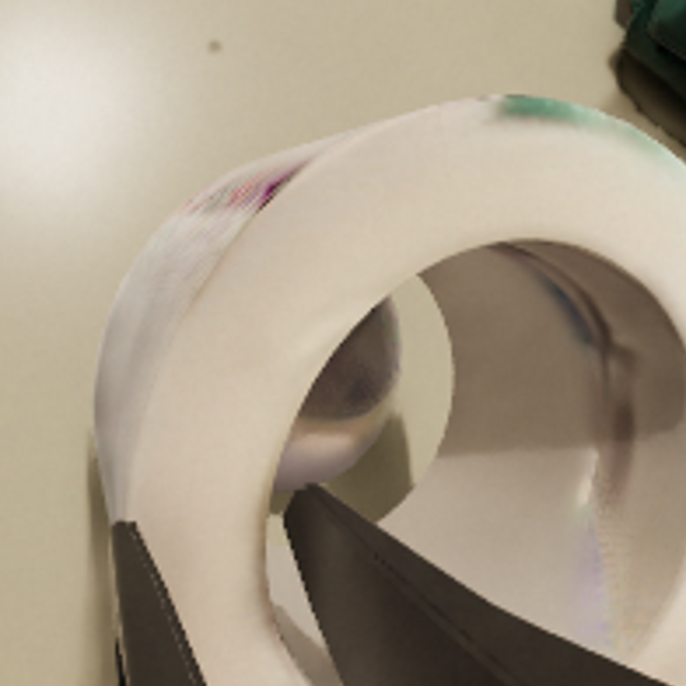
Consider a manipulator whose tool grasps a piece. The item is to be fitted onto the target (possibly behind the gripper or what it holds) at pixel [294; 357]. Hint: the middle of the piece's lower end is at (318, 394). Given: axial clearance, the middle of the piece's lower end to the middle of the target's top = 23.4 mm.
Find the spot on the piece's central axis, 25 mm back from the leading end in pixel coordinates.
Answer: (352, 415)
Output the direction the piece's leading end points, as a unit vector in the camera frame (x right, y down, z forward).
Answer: [-0.38, -0.09, 0.92]
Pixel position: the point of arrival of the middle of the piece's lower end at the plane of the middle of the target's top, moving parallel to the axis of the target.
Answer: (293, 389)
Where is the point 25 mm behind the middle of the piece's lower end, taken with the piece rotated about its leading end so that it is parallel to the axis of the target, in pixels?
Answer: (351, 401)
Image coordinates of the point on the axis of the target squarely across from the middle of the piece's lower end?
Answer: (319, 360)
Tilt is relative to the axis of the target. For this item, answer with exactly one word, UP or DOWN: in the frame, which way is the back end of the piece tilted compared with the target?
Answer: DOWN
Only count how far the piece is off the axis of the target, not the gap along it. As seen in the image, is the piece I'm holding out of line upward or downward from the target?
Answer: downward
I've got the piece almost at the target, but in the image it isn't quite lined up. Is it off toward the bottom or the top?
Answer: bottom
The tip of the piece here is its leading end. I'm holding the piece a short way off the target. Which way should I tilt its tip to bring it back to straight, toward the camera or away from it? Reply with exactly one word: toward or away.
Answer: away
